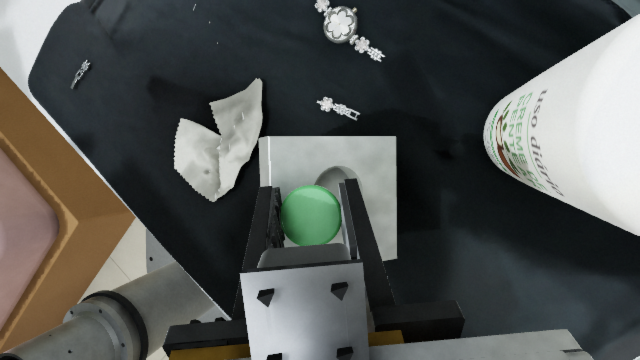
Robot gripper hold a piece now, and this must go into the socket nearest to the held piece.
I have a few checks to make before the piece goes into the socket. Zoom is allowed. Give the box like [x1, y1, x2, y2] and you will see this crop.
[200, 120, 440, 360]
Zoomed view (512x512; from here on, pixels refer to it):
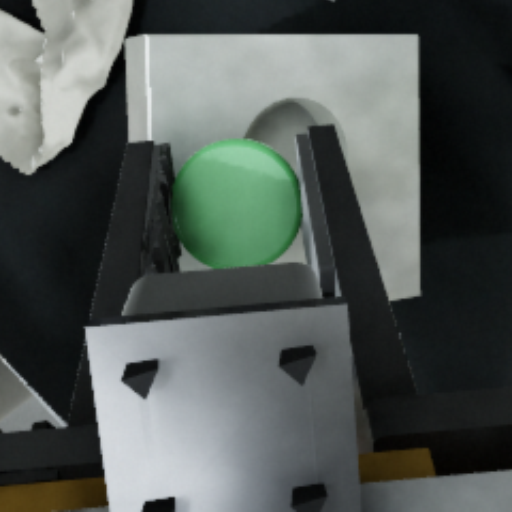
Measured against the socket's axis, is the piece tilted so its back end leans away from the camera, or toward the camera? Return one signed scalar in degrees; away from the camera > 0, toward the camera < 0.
-24.7
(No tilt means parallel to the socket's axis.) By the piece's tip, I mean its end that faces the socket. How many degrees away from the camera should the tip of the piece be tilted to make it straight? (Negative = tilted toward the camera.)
-24.7°
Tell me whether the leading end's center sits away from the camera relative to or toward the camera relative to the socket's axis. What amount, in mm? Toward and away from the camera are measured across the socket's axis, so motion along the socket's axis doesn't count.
Toward, 18.4 mm
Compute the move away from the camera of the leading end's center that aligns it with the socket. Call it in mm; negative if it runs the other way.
18.4
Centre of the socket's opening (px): (295, 157)
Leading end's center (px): (240, 197)
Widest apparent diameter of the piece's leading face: 118 px
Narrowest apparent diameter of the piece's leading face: 117 px
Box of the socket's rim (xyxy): [240, 97, 347, 216]
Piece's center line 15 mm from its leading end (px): (238, 202)
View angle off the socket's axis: 27.4°
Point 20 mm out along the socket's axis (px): (329, 164)
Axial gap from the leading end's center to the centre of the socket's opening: 10.5 mm
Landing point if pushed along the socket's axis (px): (226, 192)
